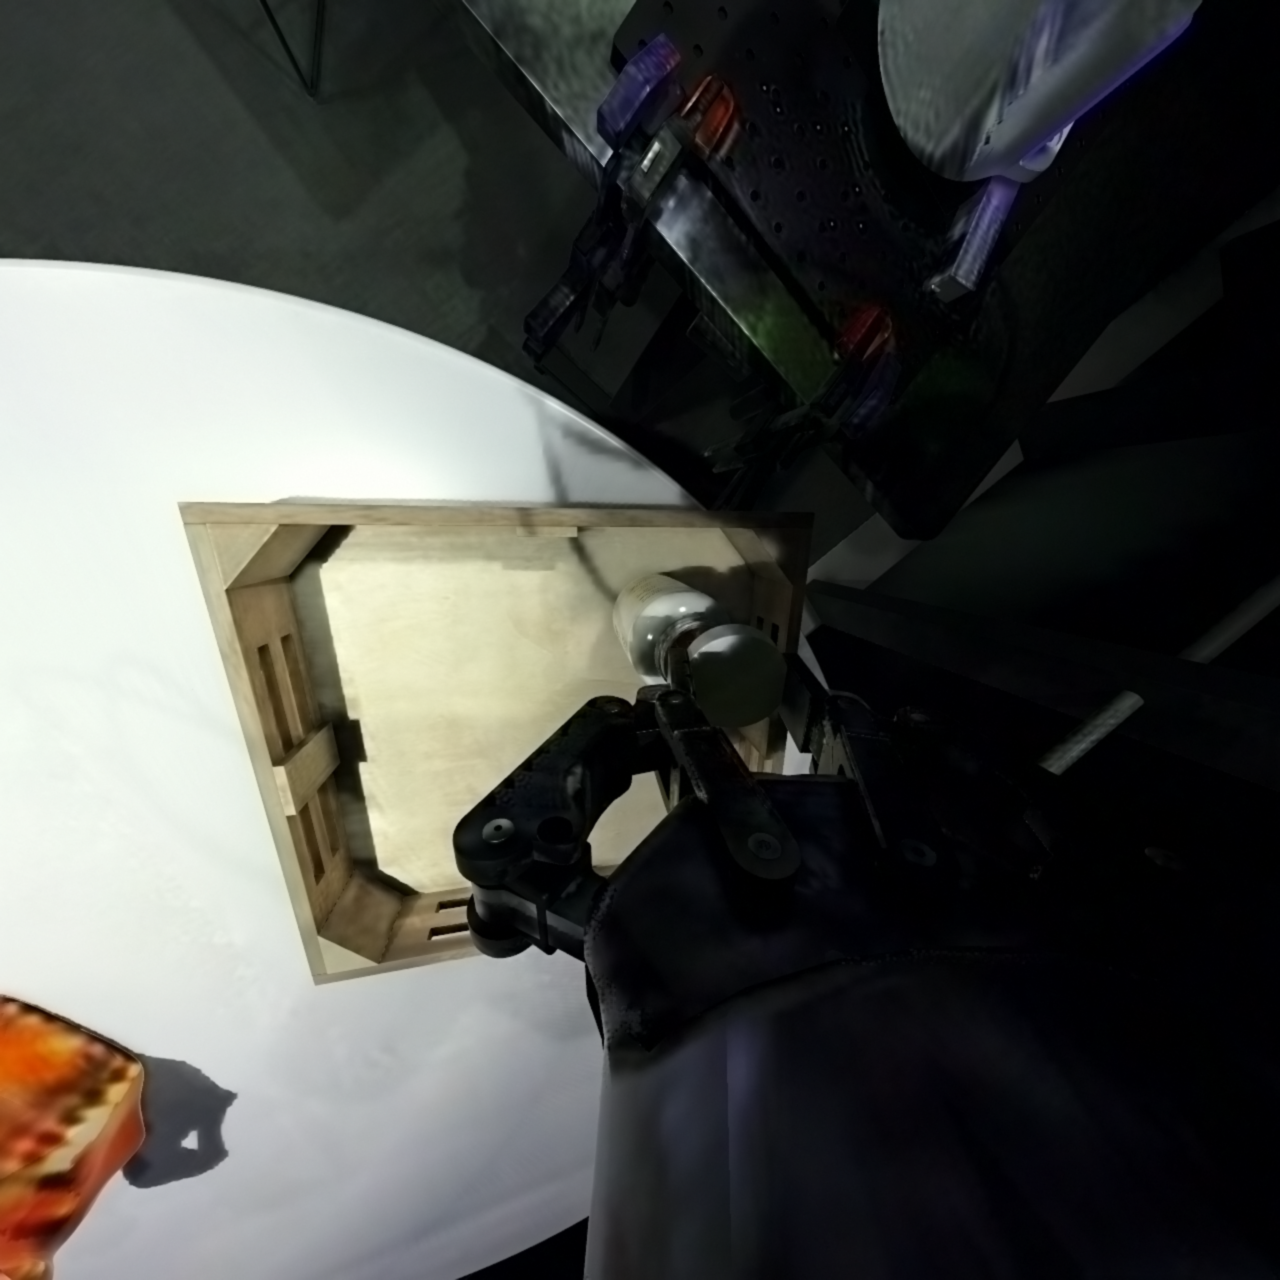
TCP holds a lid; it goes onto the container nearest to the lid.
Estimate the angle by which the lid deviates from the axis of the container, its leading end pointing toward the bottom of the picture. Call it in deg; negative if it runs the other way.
-5

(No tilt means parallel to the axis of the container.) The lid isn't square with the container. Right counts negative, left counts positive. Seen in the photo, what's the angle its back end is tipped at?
13°

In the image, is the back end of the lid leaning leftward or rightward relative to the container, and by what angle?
Leftward, 13°

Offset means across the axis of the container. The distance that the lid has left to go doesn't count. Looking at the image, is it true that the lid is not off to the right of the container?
No

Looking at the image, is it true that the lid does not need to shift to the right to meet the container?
Yes

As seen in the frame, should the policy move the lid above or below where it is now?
Below

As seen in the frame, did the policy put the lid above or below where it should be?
Above

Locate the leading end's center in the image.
[730, 670]

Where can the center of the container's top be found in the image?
[699, 660]

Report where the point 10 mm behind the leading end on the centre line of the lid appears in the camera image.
[735, 682]

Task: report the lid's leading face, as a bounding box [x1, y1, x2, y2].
[680, 623, 781, 713]

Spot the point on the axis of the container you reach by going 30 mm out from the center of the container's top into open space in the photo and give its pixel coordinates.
[724, 685]

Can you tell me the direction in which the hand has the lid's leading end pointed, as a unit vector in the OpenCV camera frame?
[0.03, -0.37, 0.93]

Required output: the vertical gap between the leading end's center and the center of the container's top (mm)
27.2

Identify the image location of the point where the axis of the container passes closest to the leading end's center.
[721, 682]

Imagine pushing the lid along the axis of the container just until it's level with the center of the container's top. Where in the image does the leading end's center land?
[706, 650]
